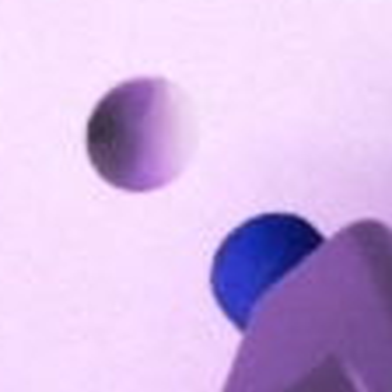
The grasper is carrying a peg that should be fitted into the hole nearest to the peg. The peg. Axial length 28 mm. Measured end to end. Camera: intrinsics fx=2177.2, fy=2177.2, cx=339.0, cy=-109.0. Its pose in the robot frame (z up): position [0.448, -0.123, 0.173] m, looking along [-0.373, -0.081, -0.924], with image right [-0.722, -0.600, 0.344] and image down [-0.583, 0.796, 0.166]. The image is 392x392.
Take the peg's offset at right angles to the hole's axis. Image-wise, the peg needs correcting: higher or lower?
Higher
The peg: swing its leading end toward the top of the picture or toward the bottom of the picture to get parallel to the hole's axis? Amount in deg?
0 degrees
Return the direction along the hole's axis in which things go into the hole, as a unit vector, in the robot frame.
[0.00, 0.00, -1.00]
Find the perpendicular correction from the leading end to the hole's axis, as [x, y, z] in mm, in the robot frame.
[1.8, -0.7, 0.0]
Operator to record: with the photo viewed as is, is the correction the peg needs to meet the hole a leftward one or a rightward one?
Leftward
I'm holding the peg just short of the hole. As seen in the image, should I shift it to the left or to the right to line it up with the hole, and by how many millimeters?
To the left, 1.0 mm
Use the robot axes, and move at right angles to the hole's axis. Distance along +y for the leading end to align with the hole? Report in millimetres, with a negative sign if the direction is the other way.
-0.7
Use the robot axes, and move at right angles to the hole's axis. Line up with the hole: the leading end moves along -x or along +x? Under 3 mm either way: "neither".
neither
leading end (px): x=266, y=268
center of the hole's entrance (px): x=145, y=134
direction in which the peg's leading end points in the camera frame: [-0.34, -0.17, 0.93]
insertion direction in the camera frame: [-0.34, -0.17, 0.92]
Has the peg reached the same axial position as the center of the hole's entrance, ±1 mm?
no
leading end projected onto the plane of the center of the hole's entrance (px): x=158, y=154
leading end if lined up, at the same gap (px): x=252, y=244
